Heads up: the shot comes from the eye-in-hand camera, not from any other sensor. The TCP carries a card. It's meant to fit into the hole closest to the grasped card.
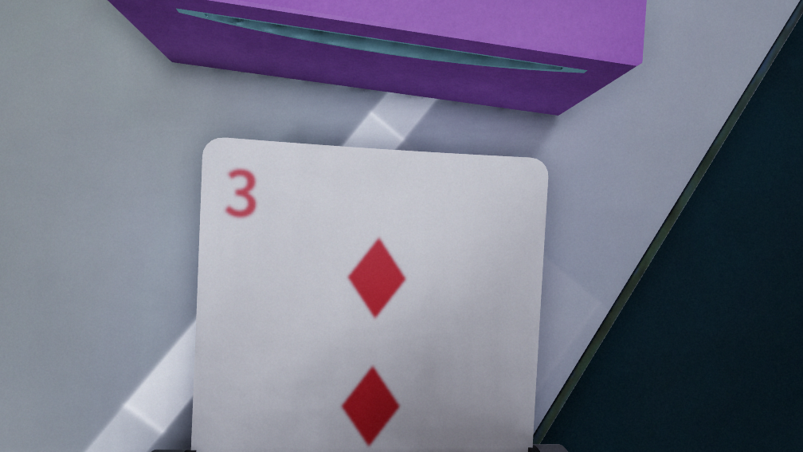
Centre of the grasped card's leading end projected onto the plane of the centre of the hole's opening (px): (393, 49)
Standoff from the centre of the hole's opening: 17 mm
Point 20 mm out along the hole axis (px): (378, 164)
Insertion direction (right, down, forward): [0.10, -0.99, 0.06]
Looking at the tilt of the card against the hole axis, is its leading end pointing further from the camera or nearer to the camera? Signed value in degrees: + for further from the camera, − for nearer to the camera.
-4
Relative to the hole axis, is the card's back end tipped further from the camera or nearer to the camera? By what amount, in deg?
4 degrees further
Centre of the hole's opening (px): (390, 47)
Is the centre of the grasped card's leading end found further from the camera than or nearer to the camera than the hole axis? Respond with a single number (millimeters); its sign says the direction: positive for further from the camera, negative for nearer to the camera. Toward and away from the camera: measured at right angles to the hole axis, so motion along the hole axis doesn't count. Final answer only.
0
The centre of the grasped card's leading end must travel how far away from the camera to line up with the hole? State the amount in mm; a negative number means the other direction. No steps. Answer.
0
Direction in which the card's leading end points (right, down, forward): [0.05, -1.00, -0.02]
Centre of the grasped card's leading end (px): (383, 148)
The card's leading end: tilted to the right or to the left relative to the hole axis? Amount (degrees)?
3 degrees left
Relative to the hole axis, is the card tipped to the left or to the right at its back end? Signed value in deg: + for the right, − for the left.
3
